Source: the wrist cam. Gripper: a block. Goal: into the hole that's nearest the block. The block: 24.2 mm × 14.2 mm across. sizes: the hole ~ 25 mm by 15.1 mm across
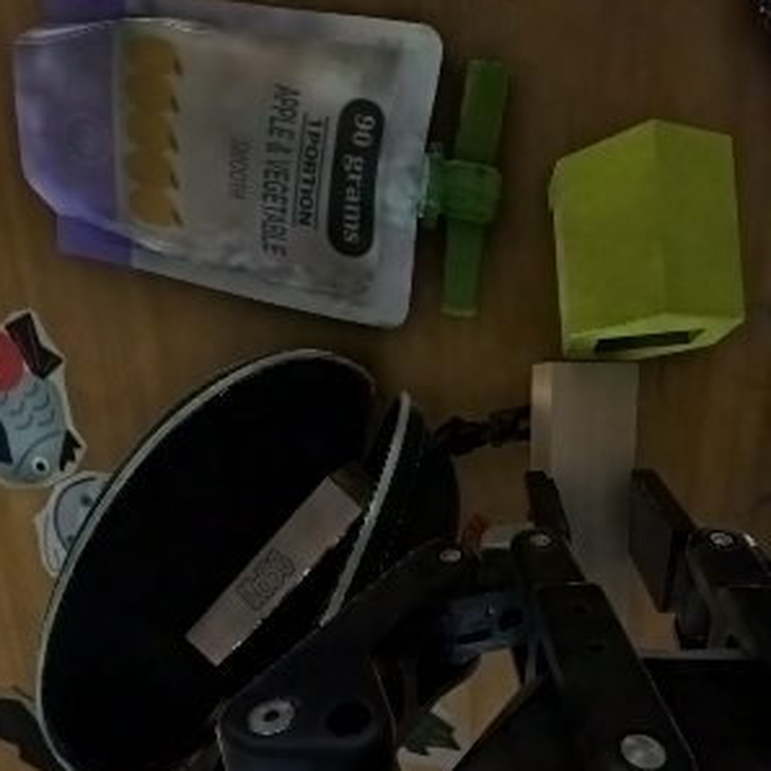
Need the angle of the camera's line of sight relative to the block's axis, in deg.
88 degrees
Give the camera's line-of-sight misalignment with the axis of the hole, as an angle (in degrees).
77 degrees
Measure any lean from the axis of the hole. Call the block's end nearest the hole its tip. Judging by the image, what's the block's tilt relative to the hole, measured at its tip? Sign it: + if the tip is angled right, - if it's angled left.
6°
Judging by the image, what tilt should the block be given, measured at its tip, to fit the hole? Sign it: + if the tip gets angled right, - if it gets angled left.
-6°
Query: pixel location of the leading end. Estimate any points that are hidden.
(584, 363)
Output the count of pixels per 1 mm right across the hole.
4.2
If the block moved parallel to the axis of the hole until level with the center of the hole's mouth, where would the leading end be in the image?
(583, 353)
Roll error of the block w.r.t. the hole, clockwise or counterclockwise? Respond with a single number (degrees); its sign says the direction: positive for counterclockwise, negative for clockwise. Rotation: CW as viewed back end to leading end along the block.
-20
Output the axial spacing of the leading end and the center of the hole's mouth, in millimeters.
3 mm
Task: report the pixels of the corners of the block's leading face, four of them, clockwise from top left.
(531, 364), (552, 361), (639, 362), (612, 364)
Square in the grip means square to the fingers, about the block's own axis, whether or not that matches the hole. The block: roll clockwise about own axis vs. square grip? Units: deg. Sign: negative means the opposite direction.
15
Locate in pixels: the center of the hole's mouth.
(645, 341)
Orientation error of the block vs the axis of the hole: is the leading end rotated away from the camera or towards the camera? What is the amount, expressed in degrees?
Towards, 9 degrees
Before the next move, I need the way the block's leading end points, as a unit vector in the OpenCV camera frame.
[0.00, -0.99, -0.16]
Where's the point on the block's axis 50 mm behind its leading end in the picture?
(578, 545)
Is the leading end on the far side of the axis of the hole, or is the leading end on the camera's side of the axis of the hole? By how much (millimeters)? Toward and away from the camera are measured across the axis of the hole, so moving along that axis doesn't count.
Hard to tell from this view: somewhere between 0 mm and 12 mm to the far side. A closer look or another angle would help.
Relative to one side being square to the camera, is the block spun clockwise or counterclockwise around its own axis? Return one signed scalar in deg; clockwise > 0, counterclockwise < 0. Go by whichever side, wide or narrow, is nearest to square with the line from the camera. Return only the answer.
26
